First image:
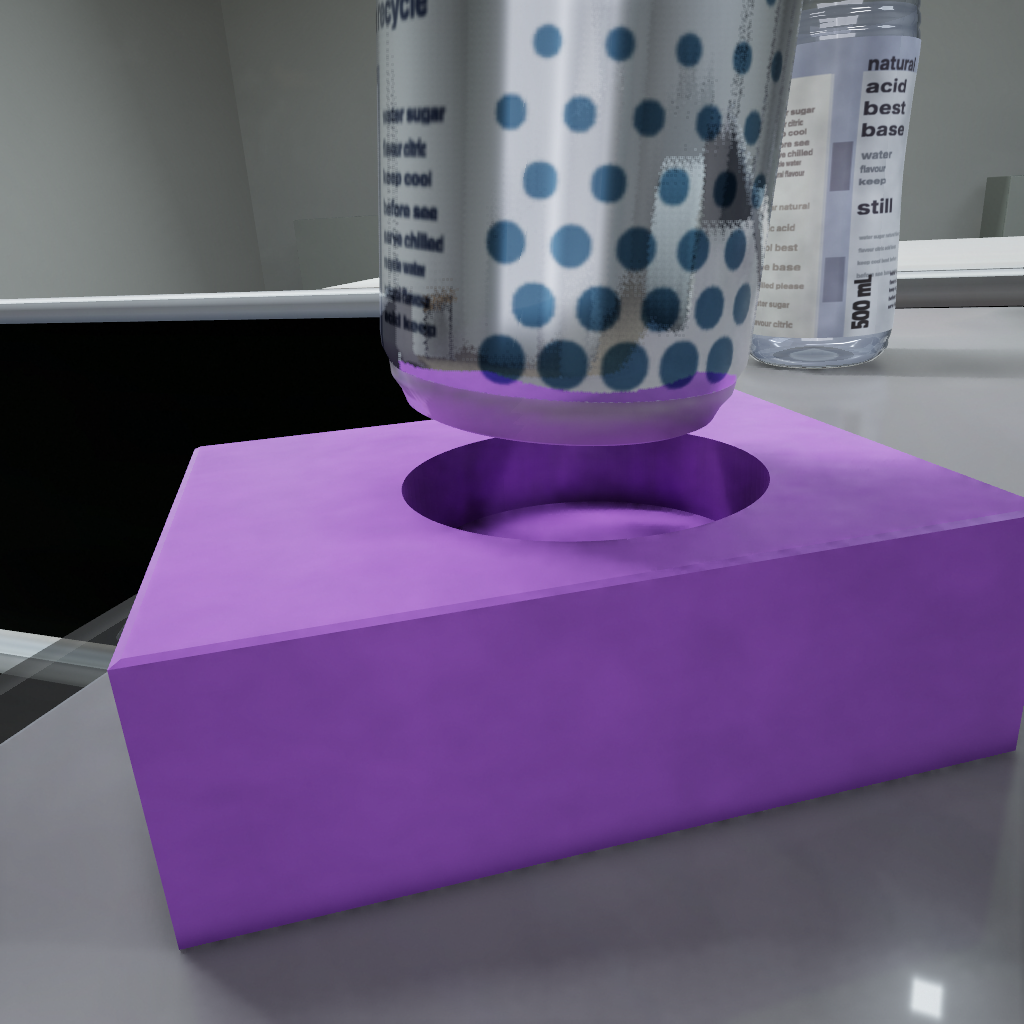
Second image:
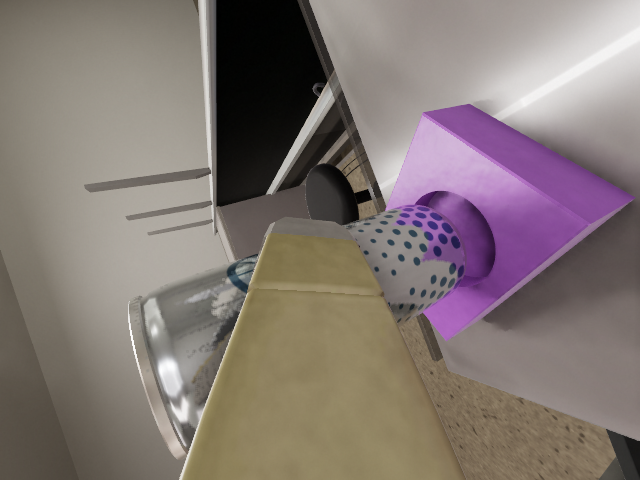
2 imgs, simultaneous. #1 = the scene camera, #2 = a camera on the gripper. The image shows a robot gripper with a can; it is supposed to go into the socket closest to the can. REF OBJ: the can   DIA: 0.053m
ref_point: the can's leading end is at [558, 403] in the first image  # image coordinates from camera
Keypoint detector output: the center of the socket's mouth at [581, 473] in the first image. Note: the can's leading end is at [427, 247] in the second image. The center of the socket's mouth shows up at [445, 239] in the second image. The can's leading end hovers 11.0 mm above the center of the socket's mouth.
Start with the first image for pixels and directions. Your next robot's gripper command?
Tilt the can's tail end 6° left, pivoting on its leading end. Move the can 3.1 mm right. Then push it straight in.
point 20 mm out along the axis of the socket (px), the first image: [578, 342]
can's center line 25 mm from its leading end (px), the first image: [570, 228]
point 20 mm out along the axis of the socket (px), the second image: [418, 251]
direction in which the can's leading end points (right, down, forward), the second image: [0.83, -0.29, 0.48]
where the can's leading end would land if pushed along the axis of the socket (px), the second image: [441, 241]
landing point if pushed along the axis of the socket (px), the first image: [561, 473]
